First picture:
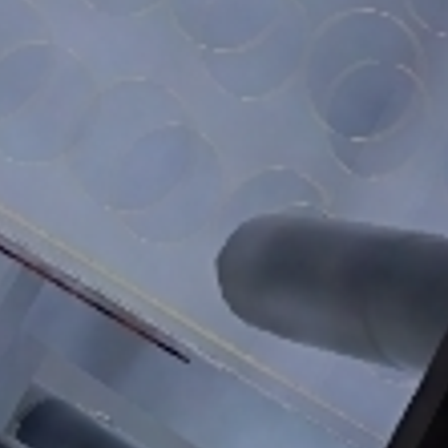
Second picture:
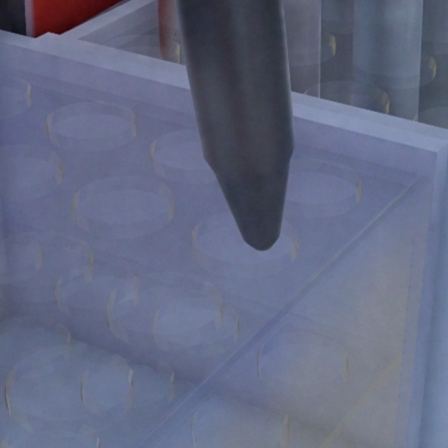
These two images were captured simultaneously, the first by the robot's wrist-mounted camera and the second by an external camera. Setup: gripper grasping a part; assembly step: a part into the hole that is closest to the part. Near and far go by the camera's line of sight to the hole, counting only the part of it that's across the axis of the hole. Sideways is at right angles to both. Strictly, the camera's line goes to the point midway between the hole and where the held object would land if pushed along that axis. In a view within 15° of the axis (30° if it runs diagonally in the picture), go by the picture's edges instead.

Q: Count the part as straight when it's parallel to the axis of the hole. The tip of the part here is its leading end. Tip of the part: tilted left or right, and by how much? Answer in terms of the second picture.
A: Right by 9°
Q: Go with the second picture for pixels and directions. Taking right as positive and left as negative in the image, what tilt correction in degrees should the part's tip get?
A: -9°
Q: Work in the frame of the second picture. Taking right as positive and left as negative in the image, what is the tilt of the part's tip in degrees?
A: 9°
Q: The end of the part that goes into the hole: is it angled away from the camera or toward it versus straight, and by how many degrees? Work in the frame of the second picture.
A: Away from the camera, 7°
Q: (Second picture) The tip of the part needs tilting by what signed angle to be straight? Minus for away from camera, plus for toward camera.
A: +7°
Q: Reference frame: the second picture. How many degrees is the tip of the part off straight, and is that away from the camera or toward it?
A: 7°, away from the camera
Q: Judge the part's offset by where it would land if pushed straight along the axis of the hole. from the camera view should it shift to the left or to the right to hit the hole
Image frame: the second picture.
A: to the left
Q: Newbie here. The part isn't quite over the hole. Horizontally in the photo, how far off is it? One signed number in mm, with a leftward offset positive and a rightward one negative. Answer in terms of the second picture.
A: -2.1 mm
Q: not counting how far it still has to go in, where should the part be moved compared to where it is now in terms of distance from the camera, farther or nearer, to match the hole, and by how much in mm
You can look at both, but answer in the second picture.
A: farther, 5.3 mm
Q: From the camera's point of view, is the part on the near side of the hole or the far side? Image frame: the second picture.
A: The near side.
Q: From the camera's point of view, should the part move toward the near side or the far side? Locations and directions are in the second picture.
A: Toward the far side.
